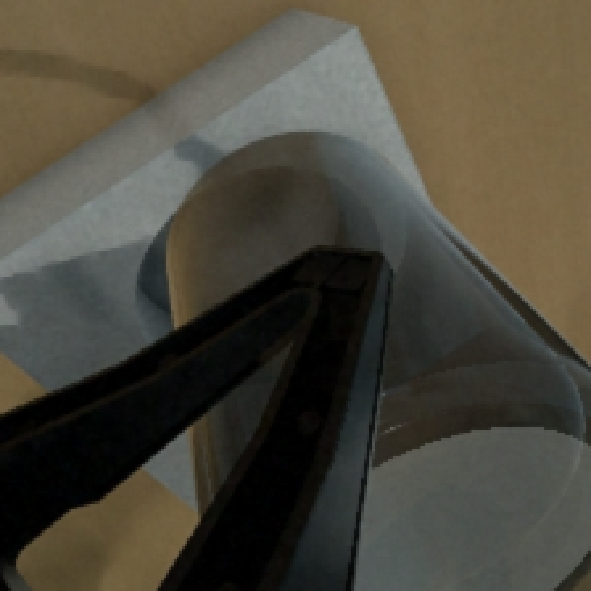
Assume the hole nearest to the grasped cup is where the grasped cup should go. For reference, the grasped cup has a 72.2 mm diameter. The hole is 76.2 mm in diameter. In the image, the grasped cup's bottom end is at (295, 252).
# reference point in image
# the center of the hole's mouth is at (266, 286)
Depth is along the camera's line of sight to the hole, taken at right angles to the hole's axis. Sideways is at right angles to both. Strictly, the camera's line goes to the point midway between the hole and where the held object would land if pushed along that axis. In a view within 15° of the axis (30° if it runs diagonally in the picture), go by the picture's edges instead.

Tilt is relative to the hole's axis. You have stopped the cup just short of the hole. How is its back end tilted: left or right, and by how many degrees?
Left, 5°

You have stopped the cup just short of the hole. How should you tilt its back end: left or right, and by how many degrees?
Right, 5°

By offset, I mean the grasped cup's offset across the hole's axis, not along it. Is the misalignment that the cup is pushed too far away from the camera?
No

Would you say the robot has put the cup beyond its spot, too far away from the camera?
No
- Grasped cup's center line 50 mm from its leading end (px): (357, 381)
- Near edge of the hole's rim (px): (202, 190)
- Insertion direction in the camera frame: [-0.29, -0.41, 0.86]
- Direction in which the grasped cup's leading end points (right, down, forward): [-0.19, -0.43, 0.88]
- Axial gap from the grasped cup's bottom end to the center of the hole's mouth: 4 mm
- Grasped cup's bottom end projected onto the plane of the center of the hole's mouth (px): (290, 245)
